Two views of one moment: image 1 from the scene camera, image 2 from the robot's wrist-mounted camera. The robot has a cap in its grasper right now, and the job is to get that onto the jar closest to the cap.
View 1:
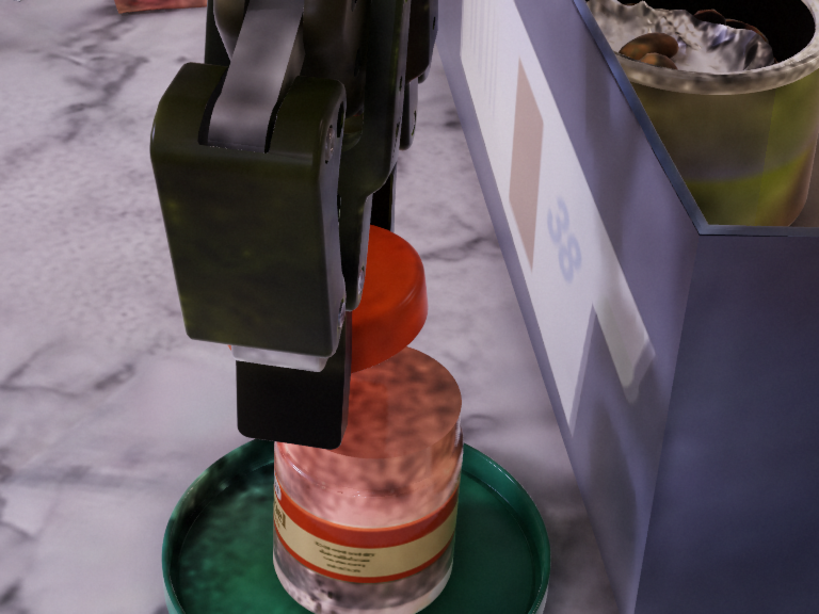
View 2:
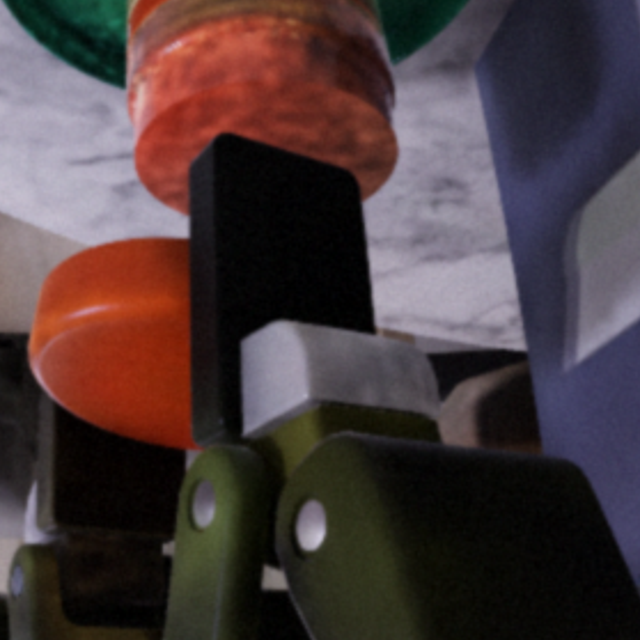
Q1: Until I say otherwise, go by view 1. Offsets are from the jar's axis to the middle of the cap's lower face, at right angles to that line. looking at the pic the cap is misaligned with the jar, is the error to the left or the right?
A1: to the left

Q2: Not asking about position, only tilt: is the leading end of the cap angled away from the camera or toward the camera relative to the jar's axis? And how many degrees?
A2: Toward, 2°

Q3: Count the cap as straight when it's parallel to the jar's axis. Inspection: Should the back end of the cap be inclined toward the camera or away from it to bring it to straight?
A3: The back end should be inclined 2° toward the camera.

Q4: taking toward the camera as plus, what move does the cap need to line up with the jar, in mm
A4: -4.8 mm

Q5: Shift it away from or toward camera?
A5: Away

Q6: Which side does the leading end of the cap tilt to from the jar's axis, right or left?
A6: Right
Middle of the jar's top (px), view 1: [371, 396]
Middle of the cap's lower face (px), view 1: [325, 316]
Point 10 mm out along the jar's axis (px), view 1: [372, 361]
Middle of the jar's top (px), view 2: [267, 162]
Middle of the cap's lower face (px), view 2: [194, 325]
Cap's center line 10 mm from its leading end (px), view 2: [185, 391]
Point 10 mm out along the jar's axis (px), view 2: [270, 220]
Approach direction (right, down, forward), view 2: [-0.03, -0.87, 0.49]
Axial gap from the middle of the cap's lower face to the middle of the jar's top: 25.8 mm
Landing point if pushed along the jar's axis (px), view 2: [192, 168]
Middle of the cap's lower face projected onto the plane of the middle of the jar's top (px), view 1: [324, 410]
